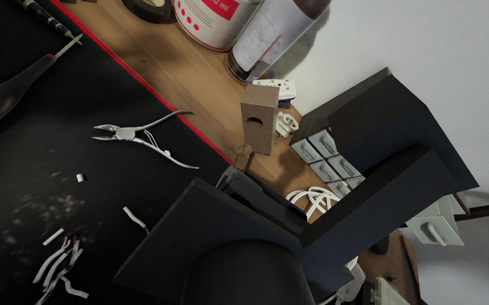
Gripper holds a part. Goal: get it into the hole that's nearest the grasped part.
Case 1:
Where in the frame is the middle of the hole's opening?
x=254, y=123
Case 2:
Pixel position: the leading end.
x=246, y=146
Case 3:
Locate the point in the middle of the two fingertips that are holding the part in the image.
x=235, y=173
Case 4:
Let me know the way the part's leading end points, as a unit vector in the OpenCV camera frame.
[0.27, -0.80, 0.54]
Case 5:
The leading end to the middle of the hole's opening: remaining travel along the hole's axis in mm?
34.0 mm
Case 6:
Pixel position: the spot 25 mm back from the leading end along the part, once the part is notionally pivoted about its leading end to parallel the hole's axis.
x=239, y=165
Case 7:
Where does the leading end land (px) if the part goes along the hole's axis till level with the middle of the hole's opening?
x=254, y=124
